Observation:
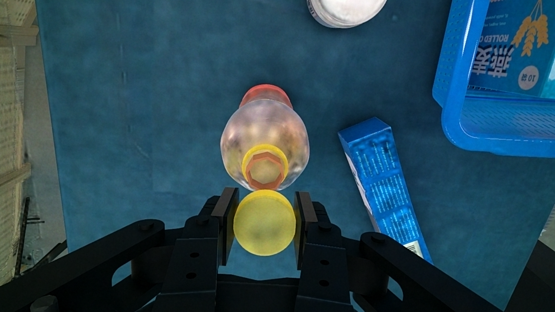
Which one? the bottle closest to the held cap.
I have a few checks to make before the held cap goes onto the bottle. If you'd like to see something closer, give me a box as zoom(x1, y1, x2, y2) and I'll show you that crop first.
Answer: zoom(180, 140, 310, 270)
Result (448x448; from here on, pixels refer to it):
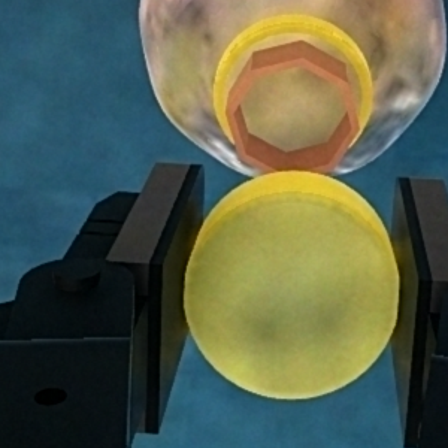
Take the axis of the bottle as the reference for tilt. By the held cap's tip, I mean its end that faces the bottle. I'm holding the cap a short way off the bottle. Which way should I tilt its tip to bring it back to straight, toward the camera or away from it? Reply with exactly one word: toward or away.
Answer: toward
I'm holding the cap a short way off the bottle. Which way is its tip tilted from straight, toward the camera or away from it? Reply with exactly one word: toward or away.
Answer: away
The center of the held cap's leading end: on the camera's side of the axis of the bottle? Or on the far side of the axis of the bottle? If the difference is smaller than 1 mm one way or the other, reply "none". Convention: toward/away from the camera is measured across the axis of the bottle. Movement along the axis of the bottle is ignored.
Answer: far side
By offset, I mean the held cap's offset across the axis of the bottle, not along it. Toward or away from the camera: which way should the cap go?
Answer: Toward the camera
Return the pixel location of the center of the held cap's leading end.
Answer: (293, 266)
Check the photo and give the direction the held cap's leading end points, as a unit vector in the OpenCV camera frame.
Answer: [-0.03, -0.11, 0.99]
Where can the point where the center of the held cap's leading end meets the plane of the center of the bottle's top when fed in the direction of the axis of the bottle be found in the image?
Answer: (294, 158)
